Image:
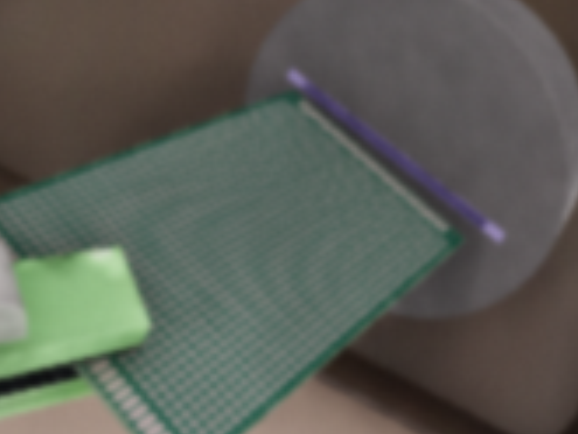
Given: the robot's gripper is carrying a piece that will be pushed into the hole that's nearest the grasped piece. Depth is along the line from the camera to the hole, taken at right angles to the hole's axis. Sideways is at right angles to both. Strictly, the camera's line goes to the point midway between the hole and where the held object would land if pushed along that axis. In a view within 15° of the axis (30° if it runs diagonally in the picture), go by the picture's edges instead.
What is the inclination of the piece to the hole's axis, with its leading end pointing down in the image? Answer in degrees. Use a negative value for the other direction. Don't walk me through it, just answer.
5
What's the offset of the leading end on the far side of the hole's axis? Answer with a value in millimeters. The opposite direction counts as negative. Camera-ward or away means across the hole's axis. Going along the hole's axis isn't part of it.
0.4
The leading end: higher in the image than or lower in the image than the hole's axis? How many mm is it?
Higher, 1.0 mm
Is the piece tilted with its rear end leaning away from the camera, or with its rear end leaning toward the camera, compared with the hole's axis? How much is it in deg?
Away, 5°
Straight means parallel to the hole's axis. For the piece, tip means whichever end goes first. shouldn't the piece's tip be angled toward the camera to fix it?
no
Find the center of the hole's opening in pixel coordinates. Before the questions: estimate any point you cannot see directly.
(391, 152)
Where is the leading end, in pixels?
(374, 162)
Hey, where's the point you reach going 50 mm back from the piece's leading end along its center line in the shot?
(277, 216)
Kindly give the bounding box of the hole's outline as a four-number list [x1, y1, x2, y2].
[302, 80, 488, 228]
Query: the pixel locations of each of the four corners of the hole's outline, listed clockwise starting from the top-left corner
(306, 80), (488, 221), (482, 228), (302, 88)
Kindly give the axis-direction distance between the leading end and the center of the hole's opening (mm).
12.1 mm
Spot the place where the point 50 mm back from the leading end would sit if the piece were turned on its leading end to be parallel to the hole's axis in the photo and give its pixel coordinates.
(296, 222)
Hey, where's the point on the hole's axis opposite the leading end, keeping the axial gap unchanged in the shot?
(377, 164)
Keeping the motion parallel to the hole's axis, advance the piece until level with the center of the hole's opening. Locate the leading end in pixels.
(389, 150)
